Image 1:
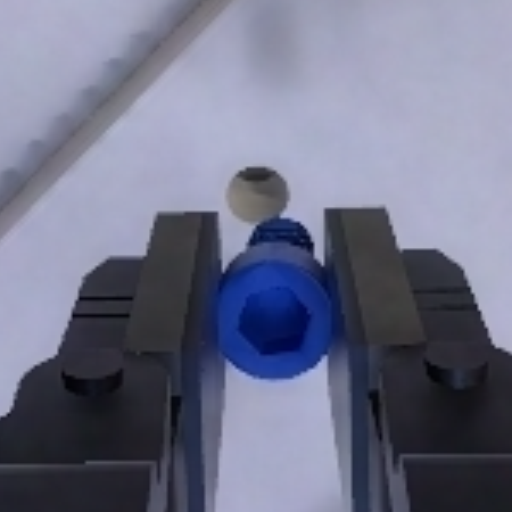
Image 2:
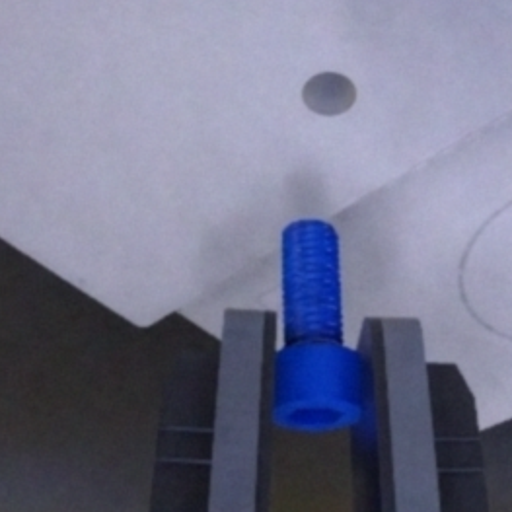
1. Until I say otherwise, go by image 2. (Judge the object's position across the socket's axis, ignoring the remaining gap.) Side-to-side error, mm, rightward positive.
-2.9 mm

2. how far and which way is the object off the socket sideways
2.9 mm left

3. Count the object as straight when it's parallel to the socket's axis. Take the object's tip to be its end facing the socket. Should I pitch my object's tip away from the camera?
Yes.

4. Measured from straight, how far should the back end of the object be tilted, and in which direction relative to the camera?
13°, toward the camera

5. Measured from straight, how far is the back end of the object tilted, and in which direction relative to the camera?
13°, away from the camera

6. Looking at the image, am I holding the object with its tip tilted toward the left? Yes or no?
Yes

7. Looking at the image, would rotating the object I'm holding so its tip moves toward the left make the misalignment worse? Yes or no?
Yes

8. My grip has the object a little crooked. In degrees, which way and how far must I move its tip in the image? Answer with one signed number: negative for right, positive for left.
-3°

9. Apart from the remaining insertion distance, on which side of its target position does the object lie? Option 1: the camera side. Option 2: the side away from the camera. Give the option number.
2
